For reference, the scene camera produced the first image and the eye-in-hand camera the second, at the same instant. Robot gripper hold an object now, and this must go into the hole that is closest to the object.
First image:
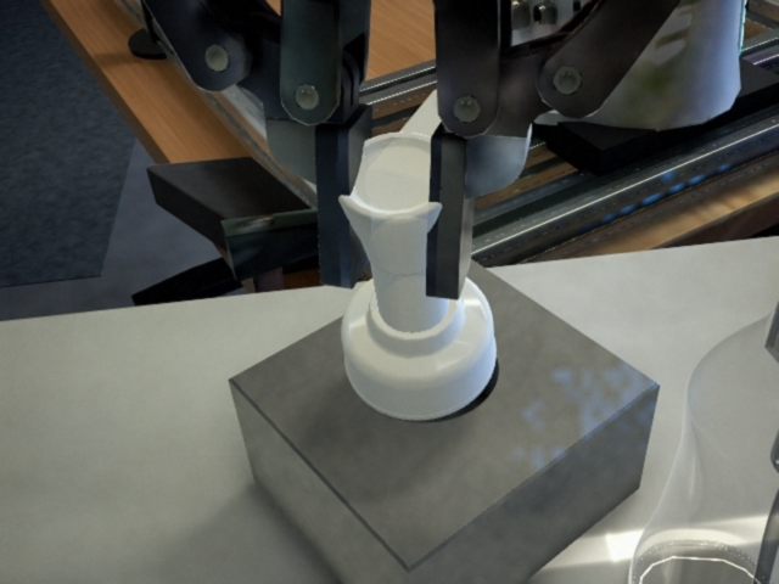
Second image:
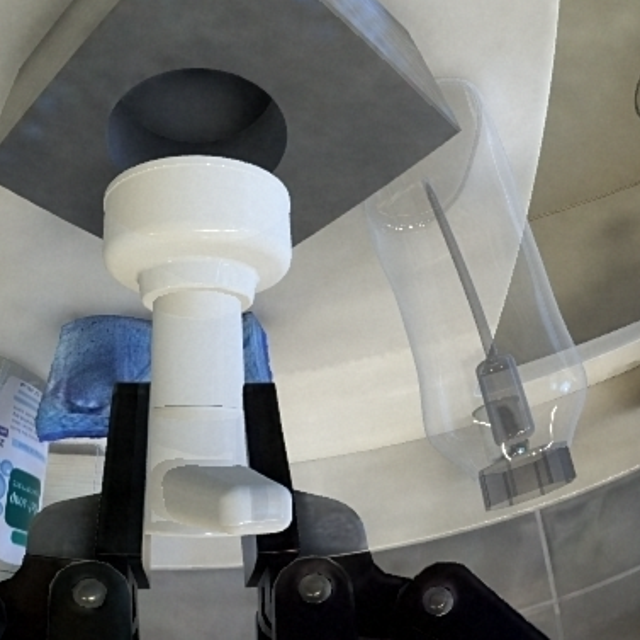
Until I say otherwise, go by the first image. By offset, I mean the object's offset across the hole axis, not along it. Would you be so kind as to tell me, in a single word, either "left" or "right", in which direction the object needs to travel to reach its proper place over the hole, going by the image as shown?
right
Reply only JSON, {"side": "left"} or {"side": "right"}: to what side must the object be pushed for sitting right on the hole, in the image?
{"side": "right"}
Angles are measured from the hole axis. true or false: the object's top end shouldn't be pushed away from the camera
false
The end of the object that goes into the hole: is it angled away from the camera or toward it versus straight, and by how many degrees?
Away from the camera, 12°
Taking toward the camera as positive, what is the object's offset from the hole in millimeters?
7 mm
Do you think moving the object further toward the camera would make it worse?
Yes
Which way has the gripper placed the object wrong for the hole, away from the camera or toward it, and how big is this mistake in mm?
Toward the camera, 7 mm.
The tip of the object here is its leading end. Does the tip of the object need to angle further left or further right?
Further left
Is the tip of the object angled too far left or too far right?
Too far right
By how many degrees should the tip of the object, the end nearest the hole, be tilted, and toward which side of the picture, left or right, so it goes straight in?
3° to the left
